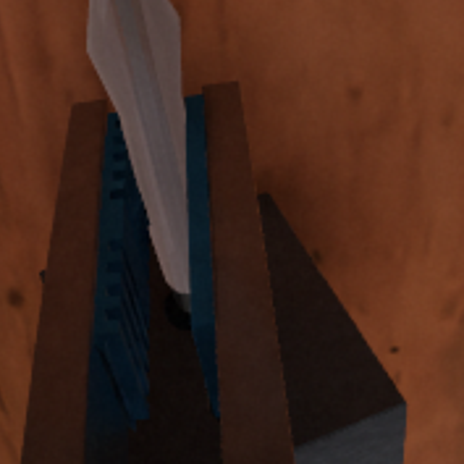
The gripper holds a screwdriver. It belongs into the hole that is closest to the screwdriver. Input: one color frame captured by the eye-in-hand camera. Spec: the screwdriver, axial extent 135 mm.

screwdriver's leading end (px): [198, 296]
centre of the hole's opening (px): [196, 304]
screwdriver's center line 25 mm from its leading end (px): [176, 209]
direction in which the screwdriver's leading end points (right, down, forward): [0.12, 0.64, 0.76]
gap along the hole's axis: 2.8 mm
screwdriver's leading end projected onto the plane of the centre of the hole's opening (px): [200, 306]
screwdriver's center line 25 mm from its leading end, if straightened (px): [178, 198]
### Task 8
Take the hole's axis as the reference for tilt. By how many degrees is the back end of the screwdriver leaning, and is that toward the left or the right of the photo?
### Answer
2°, toward the left.
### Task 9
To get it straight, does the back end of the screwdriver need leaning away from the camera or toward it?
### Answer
Away from the camera
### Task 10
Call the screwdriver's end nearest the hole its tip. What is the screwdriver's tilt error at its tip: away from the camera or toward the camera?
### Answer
The tip is off by 6° away from the camera.
